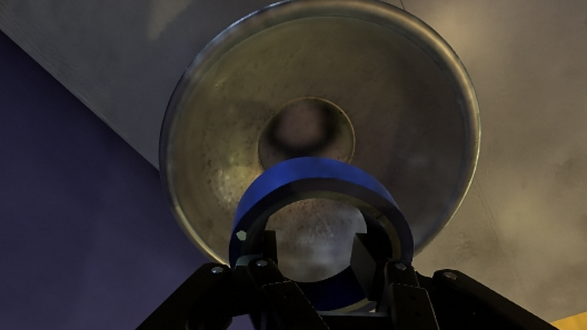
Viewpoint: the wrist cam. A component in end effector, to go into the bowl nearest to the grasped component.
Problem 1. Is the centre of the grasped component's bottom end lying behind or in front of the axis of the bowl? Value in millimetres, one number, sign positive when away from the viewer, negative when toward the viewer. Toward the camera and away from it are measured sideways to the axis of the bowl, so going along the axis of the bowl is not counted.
10.0
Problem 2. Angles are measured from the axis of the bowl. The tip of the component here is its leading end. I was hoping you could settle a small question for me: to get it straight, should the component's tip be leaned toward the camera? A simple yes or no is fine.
Yes
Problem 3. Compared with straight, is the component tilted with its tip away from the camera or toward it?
It's tilted with its tip away from the camera.
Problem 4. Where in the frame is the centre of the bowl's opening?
(311, 193)
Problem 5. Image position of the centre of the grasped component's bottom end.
(313, 236)
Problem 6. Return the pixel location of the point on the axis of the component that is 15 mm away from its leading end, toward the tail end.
(315, 251)
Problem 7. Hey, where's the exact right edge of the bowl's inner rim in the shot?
(466, 169)
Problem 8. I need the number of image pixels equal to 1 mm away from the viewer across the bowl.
1.3
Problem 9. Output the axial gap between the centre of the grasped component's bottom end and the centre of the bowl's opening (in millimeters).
33.6
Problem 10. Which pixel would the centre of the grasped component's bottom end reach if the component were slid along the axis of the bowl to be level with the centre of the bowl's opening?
(309, 206)
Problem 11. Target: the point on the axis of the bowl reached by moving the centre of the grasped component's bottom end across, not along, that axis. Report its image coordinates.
(315, 222)
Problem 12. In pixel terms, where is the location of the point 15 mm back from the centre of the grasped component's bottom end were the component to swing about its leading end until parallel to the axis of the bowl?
(315, 253)
